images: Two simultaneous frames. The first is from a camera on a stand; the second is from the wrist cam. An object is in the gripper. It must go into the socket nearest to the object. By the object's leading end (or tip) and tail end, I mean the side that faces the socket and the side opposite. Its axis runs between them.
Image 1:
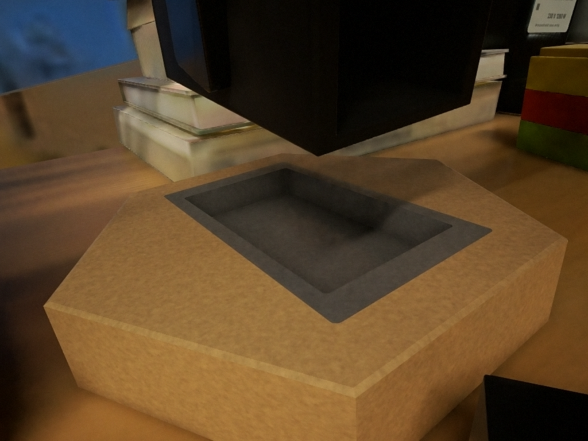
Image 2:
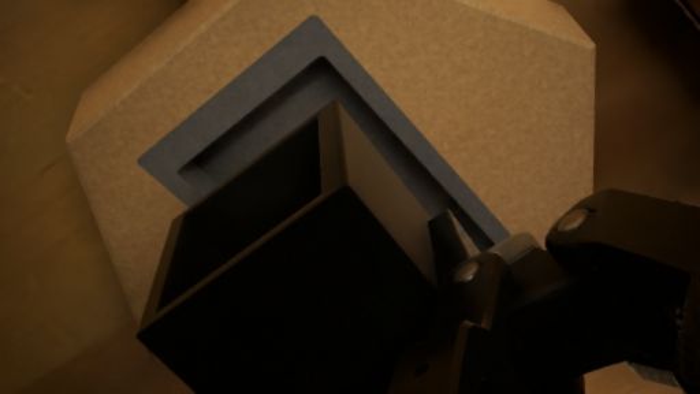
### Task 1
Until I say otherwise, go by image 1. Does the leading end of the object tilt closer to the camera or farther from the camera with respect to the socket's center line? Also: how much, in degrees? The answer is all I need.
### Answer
farther, 9 degrees
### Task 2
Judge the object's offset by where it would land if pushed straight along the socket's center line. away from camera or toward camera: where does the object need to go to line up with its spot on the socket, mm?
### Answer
away from camera, 8.1 mm
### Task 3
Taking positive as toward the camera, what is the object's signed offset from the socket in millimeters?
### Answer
+8.1 mm
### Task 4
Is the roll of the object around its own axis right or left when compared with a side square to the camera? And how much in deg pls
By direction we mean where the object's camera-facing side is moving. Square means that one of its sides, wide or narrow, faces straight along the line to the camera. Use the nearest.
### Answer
right, 33 degrees
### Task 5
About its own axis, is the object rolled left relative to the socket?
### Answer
yes
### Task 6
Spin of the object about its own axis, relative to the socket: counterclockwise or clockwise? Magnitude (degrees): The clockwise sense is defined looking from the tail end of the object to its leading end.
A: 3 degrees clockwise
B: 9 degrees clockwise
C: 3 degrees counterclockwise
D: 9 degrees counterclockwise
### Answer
A
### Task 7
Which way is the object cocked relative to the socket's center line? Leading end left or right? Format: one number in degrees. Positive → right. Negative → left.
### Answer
-1
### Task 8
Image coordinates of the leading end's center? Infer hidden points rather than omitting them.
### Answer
[292, 88]
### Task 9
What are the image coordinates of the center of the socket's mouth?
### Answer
[298, 209]
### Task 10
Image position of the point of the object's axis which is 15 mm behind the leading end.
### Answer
[289, 28]
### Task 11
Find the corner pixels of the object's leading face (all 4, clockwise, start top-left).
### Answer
[165, 78], [281, 56], [473, 104], [315, 158]
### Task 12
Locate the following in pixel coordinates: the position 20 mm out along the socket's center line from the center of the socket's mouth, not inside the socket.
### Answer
[294, 152]
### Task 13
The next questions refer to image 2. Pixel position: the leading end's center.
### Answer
[365, 291]
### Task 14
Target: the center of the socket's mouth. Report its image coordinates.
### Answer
[353, 219]
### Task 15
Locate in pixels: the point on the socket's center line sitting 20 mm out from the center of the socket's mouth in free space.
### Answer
[361, 264]
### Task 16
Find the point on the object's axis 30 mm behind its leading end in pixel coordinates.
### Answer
[378, 373]
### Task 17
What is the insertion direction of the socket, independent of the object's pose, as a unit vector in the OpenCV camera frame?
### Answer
[-0.10, -0.55, 0.83]
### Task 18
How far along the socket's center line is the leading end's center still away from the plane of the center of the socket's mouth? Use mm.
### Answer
39.9 mm
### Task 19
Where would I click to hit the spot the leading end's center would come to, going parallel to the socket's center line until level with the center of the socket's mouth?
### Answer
[347, 194]
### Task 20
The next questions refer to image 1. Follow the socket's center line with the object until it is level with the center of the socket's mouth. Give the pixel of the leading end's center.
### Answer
[302, 219]
